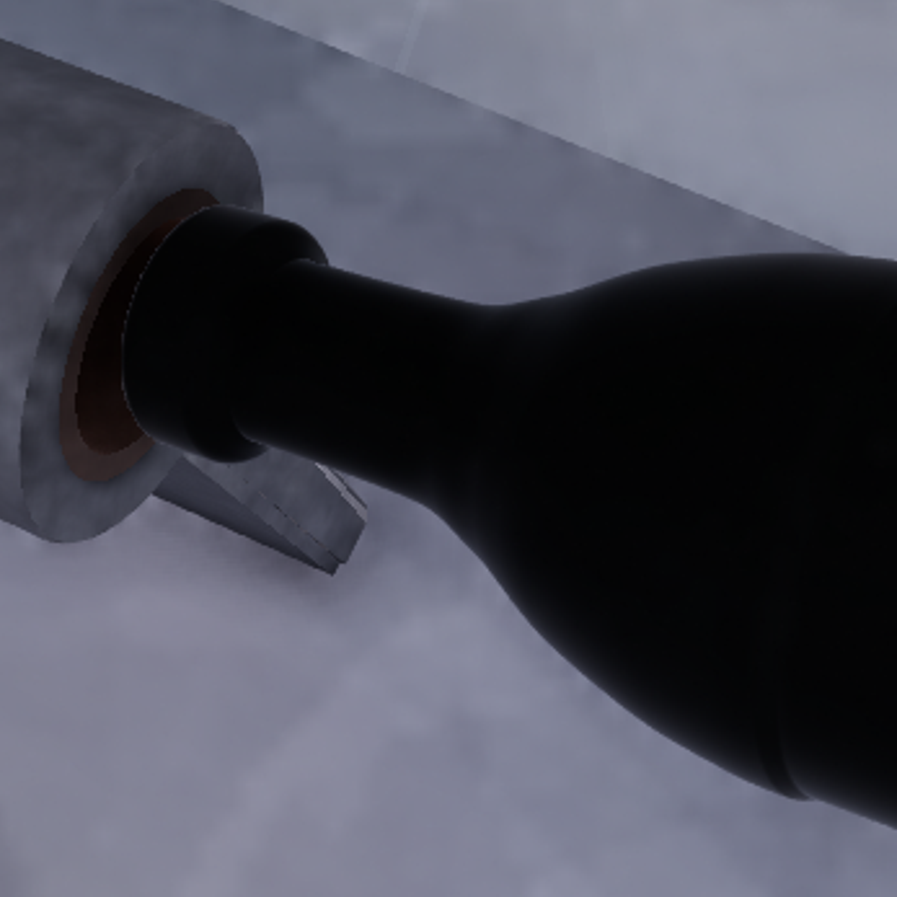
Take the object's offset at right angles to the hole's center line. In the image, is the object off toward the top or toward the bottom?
Top
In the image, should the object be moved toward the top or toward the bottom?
Bottom
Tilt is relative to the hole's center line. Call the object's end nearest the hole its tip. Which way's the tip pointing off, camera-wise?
Away from the camera.
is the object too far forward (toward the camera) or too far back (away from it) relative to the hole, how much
too far forward, 4.0 mm
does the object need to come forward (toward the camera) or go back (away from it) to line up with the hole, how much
back, 4.0 mm
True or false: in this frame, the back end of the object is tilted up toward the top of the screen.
True
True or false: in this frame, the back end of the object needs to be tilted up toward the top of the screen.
False
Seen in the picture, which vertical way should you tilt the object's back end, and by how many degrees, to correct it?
Down, 4°
